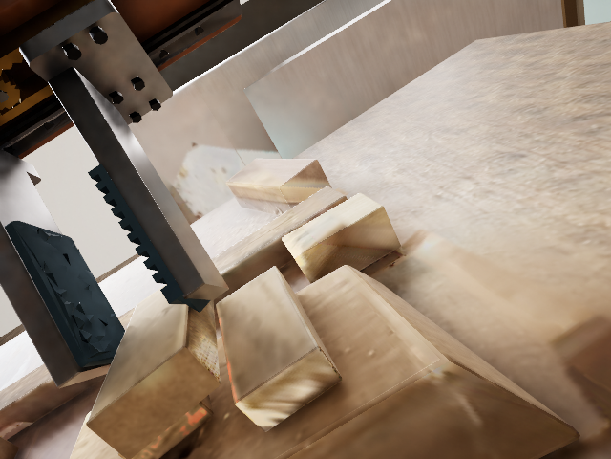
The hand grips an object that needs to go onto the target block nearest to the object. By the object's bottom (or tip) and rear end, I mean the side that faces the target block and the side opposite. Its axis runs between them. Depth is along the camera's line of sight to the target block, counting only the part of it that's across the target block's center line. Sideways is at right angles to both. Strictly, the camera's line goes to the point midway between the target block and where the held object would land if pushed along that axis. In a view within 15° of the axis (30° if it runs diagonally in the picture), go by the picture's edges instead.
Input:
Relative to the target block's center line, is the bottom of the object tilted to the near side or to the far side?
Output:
near side
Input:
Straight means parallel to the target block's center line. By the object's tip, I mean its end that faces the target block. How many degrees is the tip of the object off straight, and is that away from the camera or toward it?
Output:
9°, toward the camera
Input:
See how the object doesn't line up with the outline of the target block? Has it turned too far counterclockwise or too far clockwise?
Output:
counterclockwise
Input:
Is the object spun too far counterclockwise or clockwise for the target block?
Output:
Counterclockwise
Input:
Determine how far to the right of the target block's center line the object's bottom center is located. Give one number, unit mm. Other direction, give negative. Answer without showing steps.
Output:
-20.4
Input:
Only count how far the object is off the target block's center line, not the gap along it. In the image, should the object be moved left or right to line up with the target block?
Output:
Right
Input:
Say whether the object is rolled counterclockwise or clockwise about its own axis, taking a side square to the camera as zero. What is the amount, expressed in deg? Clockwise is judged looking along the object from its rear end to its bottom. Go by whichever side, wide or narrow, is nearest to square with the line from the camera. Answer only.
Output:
clockwise, 22°
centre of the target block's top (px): (258, 321)
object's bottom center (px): (183, 354)
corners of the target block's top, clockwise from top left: (214, 303), (275, 263), (320, 346), (232, 408)
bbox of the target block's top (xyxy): [214, 263, 320, 408]
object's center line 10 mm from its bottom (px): (159, 329)
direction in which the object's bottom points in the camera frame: [0.52, 0.79, 0.34]
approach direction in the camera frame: [0.45, 0.75, 0.48]
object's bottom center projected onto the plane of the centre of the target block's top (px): (195, 366)
